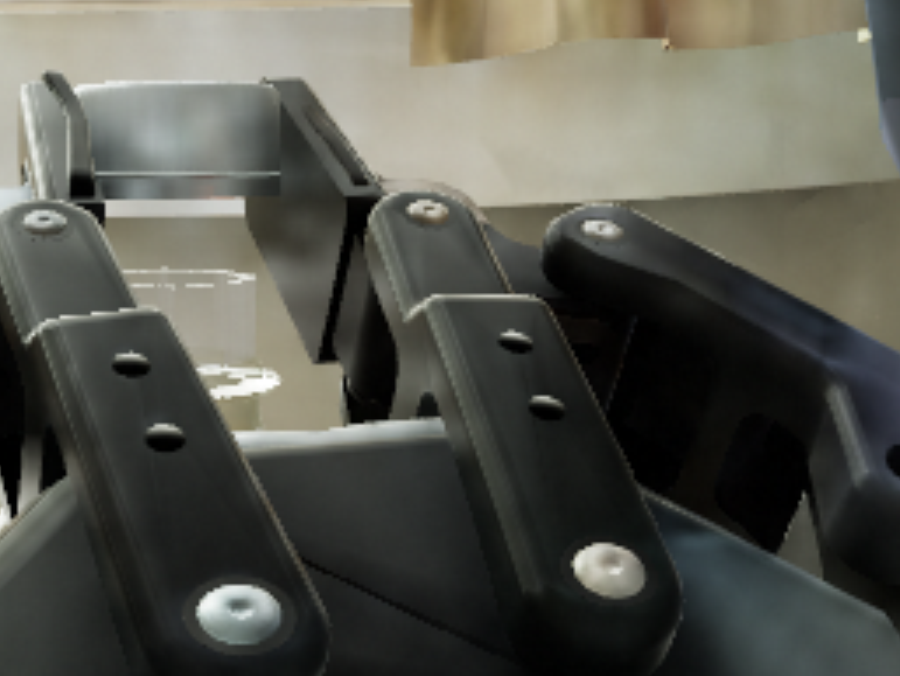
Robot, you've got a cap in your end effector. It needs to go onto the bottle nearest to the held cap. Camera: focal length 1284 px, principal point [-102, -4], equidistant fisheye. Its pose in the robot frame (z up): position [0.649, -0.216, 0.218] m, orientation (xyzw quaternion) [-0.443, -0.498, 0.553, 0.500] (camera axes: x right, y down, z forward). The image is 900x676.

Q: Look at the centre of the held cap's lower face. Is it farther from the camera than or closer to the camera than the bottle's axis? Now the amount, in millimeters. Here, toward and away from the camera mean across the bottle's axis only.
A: Hard to tell from this view: probably between 16.0 mm closer and 2.0 mm farther. A closer look or another angle would help.
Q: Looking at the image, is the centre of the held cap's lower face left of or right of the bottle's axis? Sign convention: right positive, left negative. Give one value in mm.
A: 0.4
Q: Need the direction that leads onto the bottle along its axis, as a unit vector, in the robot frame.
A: [0.00, 0.00, -1.00]
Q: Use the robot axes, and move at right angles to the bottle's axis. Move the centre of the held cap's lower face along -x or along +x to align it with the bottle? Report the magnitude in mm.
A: Can't tell exactly from this view: somewhere between 5.0 mm -x and 9.0 mm +x. A closer look or another angle would help.
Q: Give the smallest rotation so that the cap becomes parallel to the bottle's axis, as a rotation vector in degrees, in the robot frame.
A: [0, 1, 0]
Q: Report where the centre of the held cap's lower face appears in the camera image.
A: [171, 196]
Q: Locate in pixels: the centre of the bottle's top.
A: [167, 277]
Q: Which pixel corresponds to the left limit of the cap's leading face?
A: [61, 197]
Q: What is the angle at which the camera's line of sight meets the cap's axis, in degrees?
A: 88
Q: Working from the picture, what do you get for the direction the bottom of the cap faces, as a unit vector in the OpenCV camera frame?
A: [0.00, 0.99, -0.13]
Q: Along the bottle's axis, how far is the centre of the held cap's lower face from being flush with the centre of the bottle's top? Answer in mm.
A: 10.8 mm
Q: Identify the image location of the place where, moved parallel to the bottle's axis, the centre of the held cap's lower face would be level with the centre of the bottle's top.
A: [170, 279]
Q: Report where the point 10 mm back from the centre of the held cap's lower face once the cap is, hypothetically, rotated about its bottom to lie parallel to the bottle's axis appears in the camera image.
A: [171, 118]
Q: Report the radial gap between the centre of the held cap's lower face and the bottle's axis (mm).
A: 2.0
